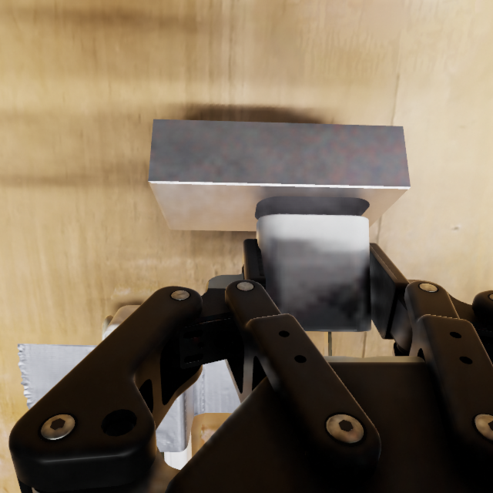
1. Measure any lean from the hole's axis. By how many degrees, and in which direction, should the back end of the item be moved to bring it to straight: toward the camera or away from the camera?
9°, toward the camera

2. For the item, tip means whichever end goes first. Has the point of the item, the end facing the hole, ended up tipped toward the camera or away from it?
Toward the camera

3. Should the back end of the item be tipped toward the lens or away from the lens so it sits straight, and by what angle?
Toward the lens, 9°

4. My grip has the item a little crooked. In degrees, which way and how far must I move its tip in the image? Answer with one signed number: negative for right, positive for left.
2°
